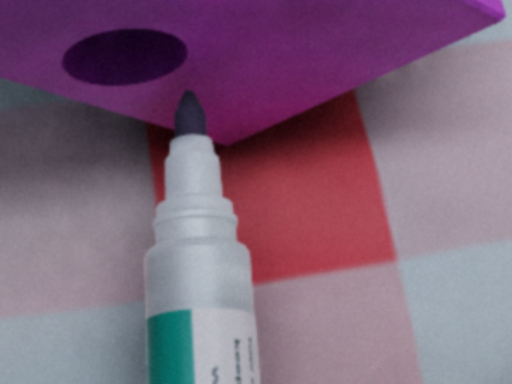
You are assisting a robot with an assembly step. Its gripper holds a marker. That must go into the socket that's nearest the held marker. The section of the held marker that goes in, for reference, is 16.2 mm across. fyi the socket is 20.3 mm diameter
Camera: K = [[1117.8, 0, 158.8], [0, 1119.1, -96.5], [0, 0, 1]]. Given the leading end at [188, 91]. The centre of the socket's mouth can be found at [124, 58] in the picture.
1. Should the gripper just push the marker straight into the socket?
Not yet. Swing the marker's tail end 4° to the right and 2° nearer to the camera, pivoting on its leading end. Shift the marker 9.7 mm to the left and 8.3 mm nearer to the camera. Then slide it straight in.
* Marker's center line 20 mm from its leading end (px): [194, 211]
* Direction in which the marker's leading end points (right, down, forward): [-0.03, -0.85, 0.52]
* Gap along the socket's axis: 3.1 mm
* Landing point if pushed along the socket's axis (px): [186, 74]
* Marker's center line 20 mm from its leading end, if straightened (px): [203, 209]
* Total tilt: 5°
